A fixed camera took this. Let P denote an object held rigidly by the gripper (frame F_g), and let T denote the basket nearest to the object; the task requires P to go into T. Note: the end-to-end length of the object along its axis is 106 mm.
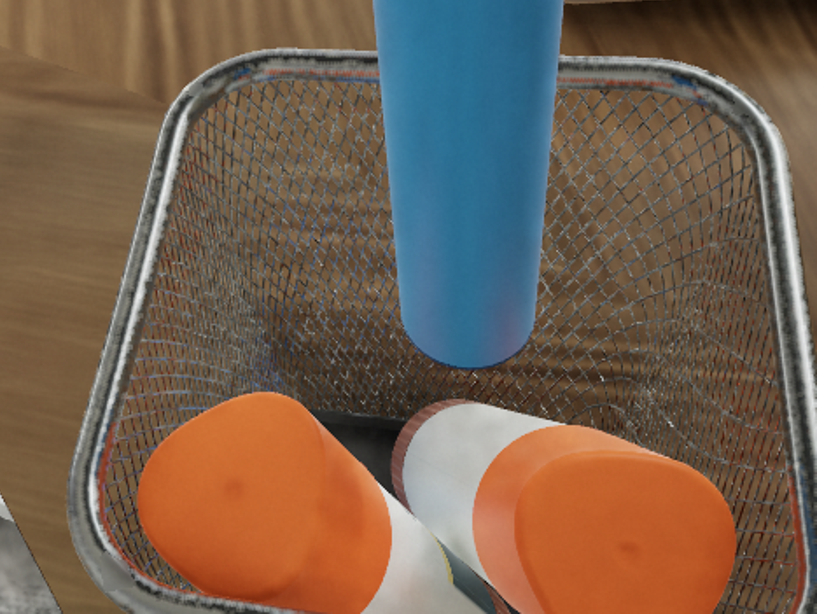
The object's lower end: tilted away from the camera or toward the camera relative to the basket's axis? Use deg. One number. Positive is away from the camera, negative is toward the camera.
-1
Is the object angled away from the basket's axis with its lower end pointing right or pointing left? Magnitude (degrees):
Right, 1°
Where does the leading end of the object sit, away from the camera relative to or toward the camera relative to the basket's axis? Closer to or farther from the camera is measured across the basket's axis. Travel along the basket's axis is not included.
Toward
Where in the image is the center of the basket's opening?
(439, 305)
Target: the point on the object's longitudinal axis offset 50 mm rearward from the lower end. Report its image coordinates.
(466, 52)
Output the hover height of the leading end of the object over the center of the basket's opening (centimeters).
1.21 cm
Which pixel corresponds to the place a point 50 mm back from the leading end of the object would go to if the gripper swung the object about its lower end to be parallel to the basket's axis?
(477, 60)
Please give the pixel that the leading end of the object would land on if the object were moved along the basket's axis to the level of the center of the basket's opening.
(465, 356)
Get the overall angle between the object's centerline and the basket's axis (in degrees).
2°
